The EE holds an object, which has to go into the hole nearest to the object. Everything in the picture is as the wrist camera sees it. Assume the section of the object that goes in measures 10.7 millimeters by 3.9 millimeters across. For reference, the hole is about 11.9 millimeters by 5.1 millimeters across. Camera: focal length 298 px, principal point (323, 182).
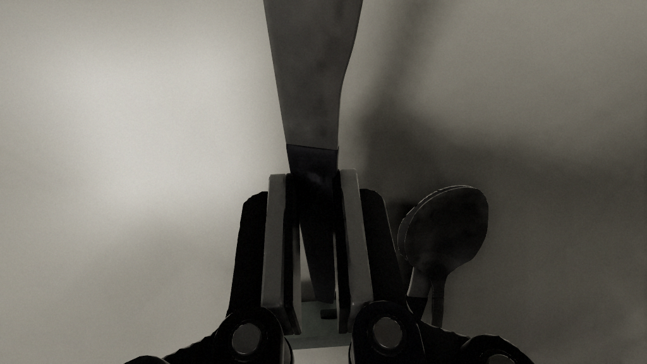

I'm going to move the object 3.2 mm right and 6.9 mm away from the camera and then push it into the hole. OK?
Not yet. That move goes the wrong way. Roll the object 16° counterclockwise, as seen from its back end. Move the object 3.2 mm right and 6.9 mm toward the camera. Then guide it straight in.
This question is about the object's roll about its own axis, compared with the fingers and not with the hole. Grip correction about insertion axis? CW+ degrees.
-15°
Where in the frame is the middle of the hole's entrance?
(331, 314)
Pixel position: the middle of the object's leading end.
(324, 300)
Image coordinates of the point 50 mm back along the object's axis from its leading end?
(321, 258)
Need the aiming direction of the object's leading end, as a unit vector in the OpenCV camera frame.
[0.03, 0.64, 0.76]
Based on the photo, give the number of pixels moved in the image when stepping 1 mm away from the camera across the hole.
2.0
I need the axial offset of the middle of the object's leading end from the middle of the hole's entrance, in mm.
0.9 mm
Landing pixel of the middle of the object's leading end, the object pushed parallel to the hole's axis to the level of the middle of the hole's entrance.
(325, 300)
